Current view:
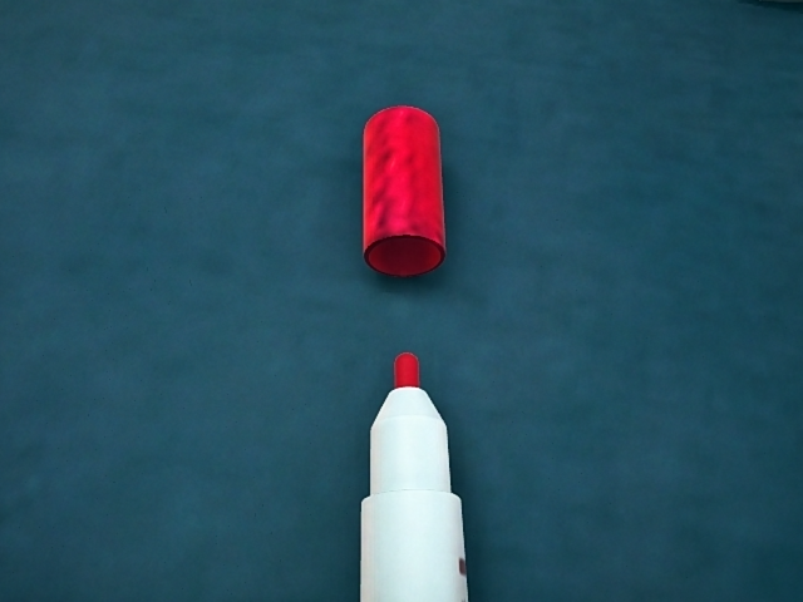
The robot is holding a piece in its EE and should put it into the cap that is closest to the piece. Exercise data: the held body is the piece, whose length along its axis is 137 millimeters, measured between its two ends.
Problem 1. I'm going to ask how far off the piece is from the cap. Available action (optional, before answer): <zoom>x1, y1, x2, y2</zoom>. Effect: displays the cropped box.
<zoom>140, 60, 640, 560</zoom>
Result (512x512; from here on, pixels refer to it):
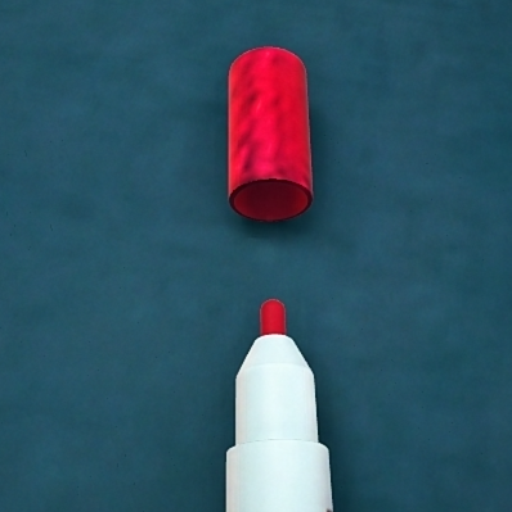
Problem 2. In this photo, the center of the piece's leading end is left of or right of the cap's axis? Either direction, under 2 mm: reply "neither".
neither
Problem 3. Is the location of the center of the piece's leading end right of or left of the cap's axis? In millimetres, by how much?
0.2 mm left
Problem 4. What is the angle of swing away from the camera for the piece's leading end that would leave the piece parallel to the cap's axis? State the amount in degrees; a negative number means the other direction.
-5
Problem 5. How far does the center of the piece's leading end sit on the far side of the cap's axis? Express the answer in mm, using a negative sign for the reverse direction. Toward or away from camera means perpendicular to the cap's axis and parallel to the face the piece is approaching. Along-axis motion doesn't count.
-4.2
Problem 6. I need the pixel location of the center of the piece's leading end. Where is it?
(272, 301)
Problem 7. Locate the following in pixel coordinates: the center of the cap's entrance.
(270, 202)
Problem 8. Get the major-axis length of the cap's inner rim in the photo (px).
74
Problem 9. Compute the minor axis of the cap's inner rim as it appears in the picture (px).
38
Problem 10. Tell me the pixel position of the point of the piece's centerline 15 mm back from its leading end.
(275, 390)
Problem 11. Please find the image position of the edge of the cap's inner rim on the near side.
(270, 182)
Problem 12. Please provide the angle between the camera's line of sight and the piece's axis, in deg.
63
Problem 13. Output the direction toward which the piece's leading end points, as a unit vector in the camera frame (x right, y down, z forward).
[-0.03, -0.85, 0.53]
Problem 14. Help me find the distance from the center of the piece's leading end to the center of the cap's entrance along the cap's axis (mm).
21.5
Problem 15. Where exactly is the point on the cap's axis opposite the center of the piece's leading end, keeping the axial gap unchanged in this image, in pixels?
(273, 310)
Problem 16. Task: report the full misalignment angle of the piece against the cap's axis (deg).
5
